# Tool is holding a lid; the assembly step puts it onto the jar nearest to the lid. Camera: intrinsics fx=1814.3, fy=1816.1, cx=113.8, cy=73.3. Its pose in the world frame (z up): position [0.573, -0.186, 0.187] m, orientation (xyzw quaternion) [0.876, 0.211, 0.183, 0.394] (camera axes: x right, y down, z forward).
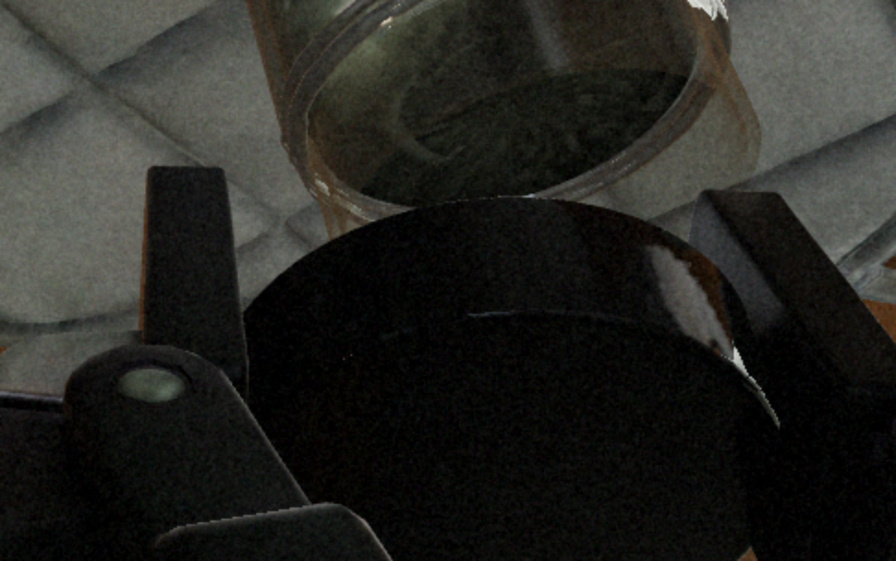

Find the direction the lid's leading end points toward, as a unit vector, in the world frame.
[0.24, -0.06, -0.97]

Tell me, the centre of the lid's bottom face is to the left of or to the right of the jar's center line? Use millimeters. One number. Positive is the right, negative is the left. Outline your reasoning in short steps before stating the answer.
Leading end at (481,383), jar at (545,201)
Gap along the axis ≈ 17.5 mm
Pushed straight on, it lands at (427,215)
Its miss has a component of 116.1 px to the left
Scale that way ≈ 11.05 px/mm
Offset = 116.1 / 11.05 = 10.5 mm
=> -10.5

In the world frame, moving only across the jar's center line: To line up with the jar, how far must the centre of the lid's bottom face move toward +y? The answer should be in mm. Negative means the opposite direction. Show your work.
Move to the right ≈ 10.5 mm, along [0.63, 0.78, 0.00]
Move away from the viewer ≈ 4.0 mm, along [0.78, -0.63, 0.00]
y: 10.5 × 0.78 + 4.0 × -0.63 = 5.7 mm
=> 5.7

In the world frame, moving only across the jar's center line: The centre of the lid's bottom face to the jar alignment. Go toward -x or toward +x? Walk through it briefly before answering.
Move to the right ≈ 10.5 mm, along [0.63, 0.78, 0.00]
Move away from the viewer ≈ 4.0 mm, along [0.78, -0.63, 0.00]
x: 10.5 × 0.63 + 4.0 × 0.78 = 9.7 mm
=> +x

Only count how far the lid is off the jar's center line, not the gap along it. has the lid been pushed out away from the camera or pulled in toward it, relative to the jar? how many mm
pulled in toward the camera, 4.0 mm

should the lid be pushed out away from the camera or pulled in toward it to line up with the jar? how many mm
pushed out away from the camera, 4.0 mm

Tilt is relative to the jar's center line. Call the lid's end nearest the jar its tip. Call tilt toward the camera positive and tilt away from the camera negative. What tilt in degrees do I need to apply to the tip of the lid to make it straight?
+13°

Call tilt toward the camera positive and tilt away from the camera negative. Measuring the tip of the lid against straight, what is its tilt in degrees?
-13°

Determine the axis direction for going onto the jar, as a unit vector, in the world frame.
[0.00, 0.00, -1.00]

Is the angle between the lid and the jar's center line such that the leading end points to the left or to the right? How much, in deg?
6 degrees right

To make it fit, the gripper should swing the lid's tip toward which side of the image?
Left
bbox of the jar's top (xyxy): [330, 61, 762, 319]
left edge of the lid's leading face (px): (230,438)
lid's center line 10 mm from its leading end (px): (497,479)
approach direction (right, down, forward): [-0.15, -0.77, 0.62]
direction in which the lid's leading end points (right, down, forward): [0.02, -0.65, 0.76]
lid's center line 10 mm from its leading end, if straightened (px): (515,489)
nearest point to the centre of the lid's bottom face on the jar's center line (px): (607,367)
